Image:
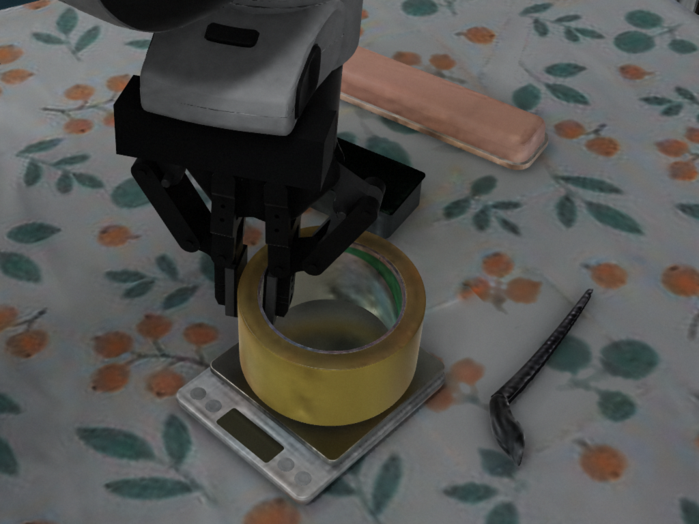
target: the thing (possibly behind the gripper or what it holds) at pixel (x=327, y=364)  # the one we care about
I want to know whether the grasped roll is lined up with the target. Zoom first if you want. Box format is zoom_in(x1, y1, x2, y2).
zoom_in(60, 154, 430, 524)
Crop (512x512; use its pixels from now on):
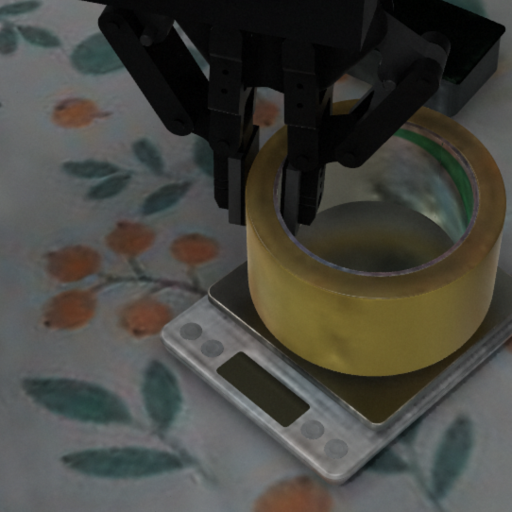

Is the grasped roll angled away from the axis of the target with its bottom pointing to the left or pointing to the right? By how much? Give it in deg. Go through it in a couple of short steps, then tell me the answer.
Bottom at (371, 273)
50 mm back along its center line: (376, 196)
If it were straight, that would be at (374, 188)
The difference has a component of 1.7 px to the right
At about 2.55 px/mm, that's 1.7 / 2.55 = 0.7 mm
Its tail end leans asin(0.7 / 50) = 1° that way, so its bottom points to the left
Final answer: 1° left

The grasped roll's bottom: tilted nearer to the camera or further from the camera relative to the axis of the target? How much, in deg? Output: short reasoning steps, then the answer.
Bottom at (371, 273)
50 mm back along its center line: (376, 196)
If it were straight, that would be at (374, 188)
The difference has a component of 7.3 px nearer to the camera
At about 1.83 px/mm, that's 7.3 / 1.83 = 4.0 mm
Its tail end leans asin(4.0 / 50) = 5° that way, so its bottom points further from the camera
Final answer: 5° further

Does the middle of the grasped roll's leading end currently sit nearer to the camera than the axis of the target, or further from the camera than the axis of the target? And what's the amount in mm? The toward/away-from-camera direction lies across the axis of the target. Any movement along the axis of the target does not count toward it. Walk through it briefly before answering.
Bottom at (371, 273), target at (370, 291)
Gap along the axis ≈ 11.3 mm
Pushed straight on, it lands at (370, 290)
Its miss has a component of 0.9 px further from the camera
Scale that way ≈ 1.82 px/mm
Offset = 0.9 / 1.82 = 0.5 mm
Final answer: 0.5 mm further

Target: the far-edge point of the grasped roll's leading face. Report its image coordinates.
(375, 179)

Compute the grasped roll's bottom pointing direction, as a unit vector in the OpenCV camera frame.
[-0.05, 0.66, 0.75]

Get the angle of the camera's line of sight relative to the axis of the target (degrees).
41

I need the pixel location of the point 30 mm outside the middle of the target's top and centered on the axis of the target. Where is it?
(372, 243)
